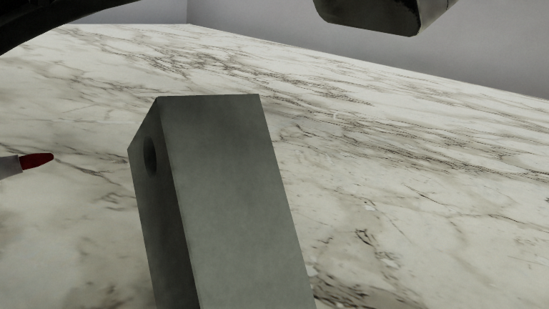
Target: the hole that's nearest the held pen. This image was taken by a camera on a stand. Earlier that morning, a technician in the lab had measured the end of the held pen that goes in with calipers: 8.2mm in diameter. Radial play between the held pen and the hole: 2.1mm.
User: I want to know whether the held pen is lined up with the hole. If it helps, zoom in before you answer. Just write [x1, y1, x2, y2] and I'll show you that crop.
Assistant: [0, 20, 210, 230]
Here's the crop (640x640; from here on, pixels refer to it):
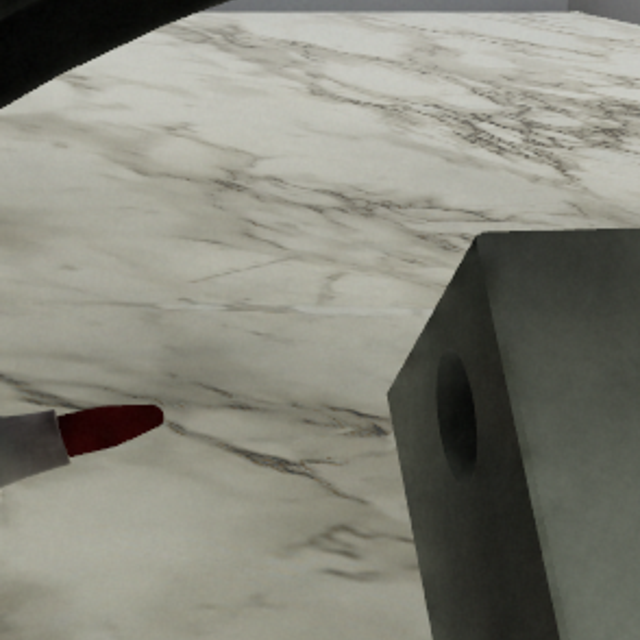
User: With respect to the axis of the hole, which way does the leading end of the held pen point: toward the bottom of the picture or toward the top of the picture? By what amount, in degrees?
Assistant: up, 9°
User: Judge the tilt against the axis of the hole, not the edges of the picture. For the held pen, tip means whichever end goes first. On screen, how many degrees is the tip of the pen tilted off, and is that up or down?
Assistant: 9°, up
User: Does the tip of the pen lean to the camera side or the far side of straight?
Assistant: It leans to the camera side, by 5°.
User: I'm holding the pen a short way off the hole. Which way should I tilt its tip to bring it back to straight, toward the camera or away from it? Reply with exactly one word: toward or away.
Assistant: away
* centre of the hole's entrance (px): (455, 416)
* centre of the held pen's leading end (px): (163, 413)
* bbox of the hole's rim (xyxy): [436, 348, 477, 484]
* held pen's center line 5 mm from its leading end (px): (92, 430)
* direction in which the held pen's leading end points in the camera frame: [0.85, -0.25, 0.45]
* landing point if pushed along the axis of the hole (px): (451, 386)
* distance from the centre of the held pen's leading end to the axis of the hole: 2.8 mm
